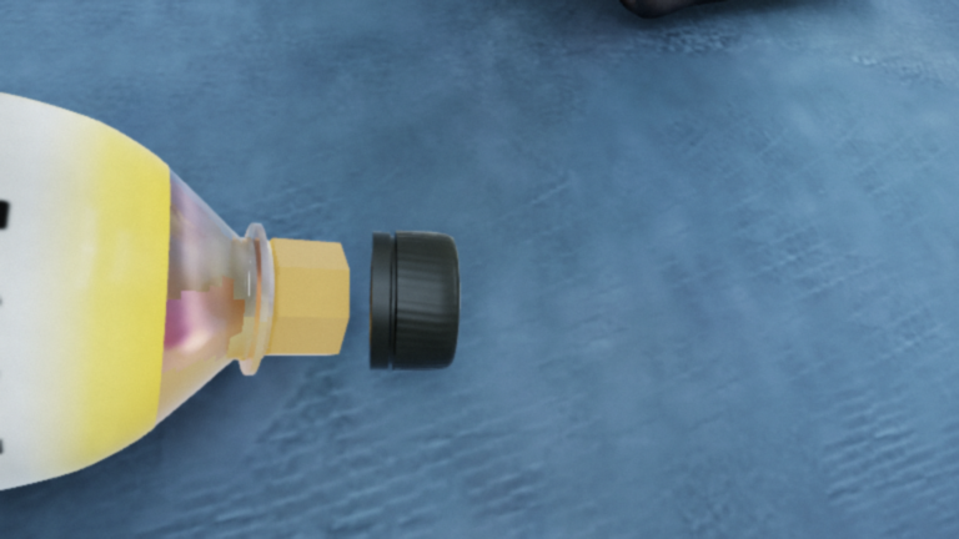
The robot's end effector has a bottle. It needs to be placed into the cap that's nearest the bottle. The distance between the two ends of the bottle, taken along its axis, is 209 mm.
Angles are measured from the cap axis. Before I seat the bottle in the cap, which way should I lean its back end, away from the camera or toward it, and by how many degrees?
Away from the camera, by 18.1 degrees.
